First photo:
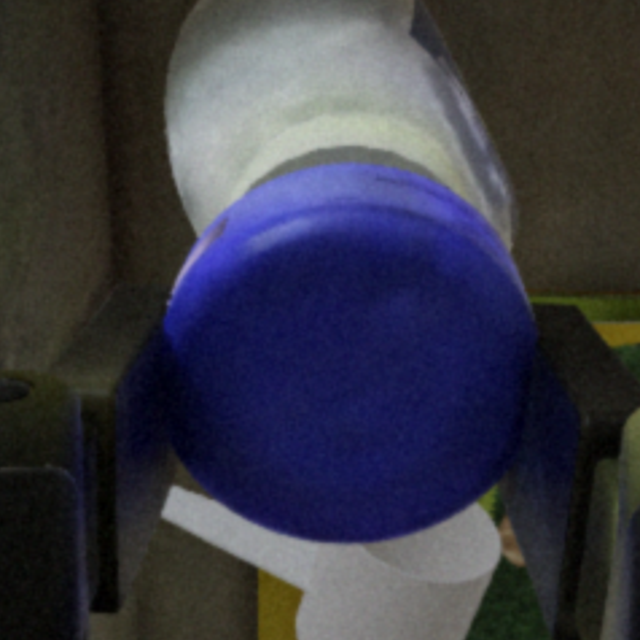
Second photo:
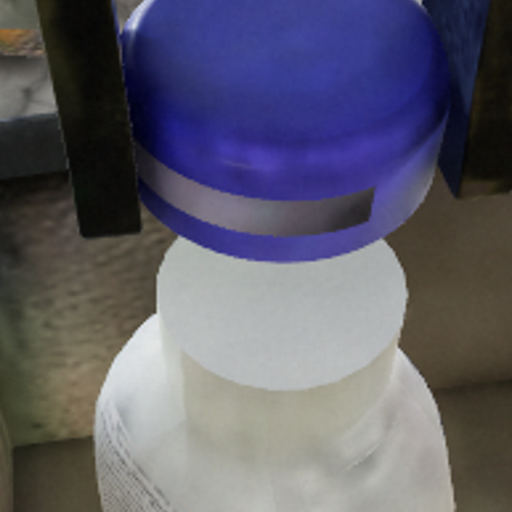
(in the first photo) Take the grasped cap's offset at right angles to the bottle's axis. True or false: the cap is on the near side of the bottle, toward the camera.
True

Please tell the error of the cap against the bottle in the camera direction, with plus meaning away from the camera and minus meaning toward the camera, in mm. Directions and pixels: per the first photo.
-4 mm
